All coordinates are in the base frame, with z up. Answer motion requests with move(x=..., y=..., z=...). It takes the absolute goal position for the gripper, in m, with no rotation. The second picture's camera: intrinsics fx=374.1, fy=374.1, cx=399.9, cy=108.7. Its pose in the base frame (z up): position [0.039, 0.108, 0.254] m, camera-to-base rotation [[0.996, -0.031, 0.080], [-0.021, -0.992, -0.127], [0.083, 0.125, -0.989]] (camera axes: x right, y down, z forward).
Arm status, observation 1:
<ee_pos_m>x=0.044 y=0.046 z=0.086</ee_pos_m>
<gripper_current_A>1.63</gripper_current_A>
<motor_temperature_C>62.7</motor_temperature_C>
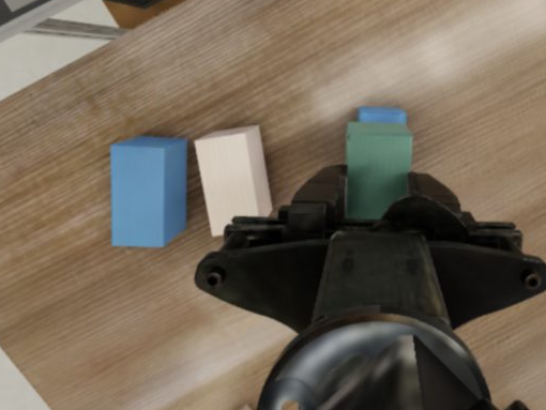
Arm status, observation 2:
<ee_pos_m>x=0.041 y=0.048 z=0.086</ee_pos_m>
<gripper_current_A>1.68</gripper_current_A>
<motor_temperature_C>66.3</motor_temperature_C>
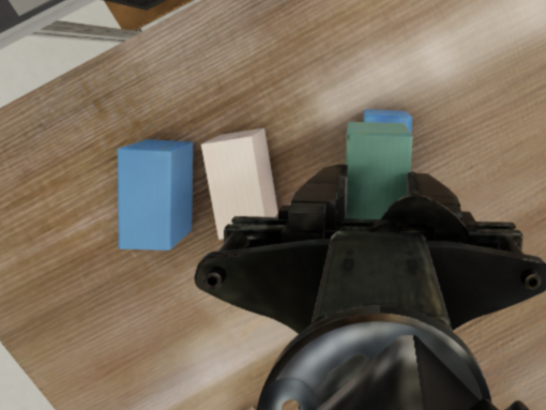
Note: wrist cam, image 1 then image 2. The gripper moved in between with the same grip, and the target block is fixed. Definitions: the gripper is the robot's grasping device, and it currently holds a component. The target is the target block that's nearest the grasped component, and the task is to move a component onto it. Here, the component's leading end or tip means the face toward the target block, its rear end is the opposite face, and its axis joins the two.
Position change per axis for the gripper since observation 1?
x=-0.003 y=0.002 z=0.000
